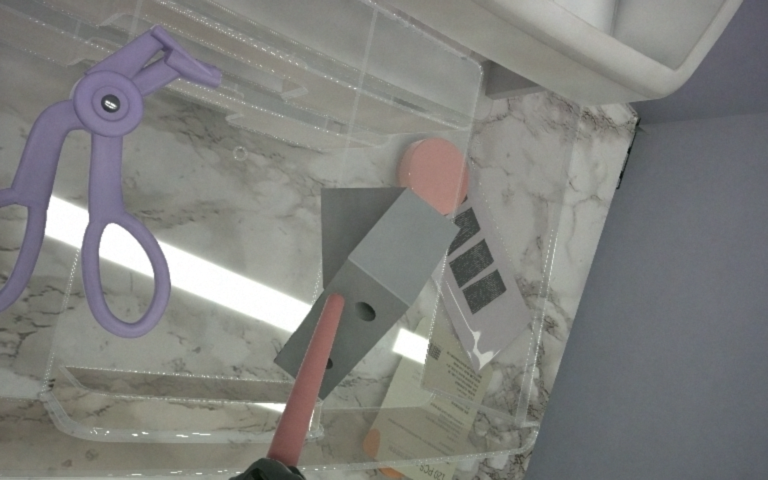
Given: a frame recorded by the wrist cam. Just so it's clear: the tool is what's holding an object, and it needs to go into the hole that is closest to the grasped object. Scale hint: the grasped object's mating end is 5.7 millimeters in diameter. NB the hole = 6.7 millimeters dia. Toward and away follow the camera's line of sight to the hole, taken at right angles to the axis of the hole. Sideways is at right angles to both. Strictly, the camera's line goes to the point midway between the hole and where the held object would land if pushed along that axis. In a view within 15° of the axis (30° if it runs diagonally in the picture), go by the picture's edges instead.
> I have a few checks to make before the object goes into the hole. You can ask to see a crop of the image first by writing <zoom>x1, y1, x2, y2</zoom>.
<zoom>200, 220, 390, 410</zoom>
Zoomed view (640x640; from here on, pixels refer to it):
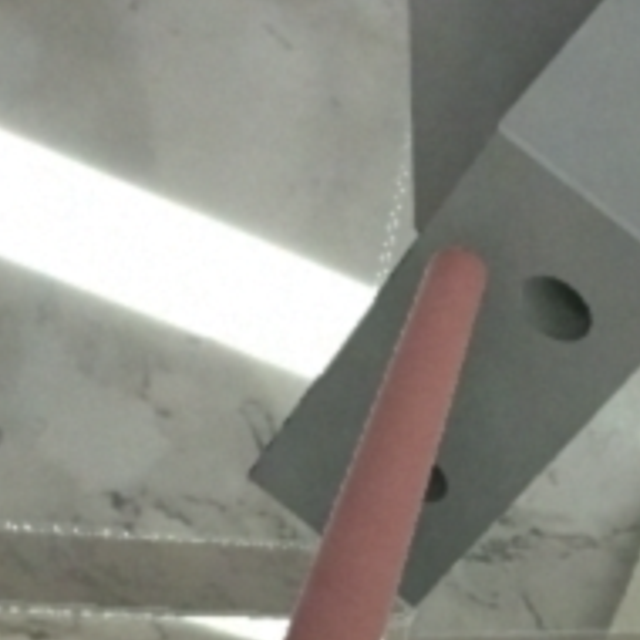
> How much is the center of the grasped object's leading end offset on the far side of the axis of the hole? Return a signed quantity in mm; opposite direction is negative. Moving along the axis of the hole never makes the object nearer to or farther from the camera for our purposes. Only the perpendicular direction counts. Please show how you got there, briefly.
Leading end at (460, 262), hole at (554, 309)
Gap along the axis ≈ 3.0 mm
Pushed straight in, it lands at (478, 240)
Its miss has a component of 8.3 px nearer to the camera
Scale that way ≈ 8.3 px/mm
Offset = 8.3 / 8.3 = 1.0 mm
=> -1.0
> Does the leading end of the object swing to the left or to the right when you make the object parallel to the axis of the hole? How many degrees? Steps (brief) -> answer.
Leading end at (460, 262)
30 mm back along its center line: (355, 573)
If it were straight, that would be at (250, 524)
The difference has a component of 113.4 px to the right
At about 14.73 px/mm, that's 113.4 / 14.73 = 7.7 mm
Its tail end leans asin(7.7 / 30) = 15° that way, so its leading end points to the left
=> 15° right
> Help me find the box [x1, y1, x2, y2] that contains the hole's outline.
[517, 275, 591, 342]
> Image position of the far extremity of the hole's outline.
(537, 330)
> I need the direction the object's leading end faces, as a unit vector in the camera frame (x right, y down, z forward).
[0.18, -0.63, 0.76]
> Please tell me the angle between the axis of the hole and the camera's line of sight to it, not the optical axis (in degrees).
48
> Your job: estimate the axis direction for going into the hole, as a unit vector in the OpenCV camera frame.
[0.42, -0.52, 0.75]
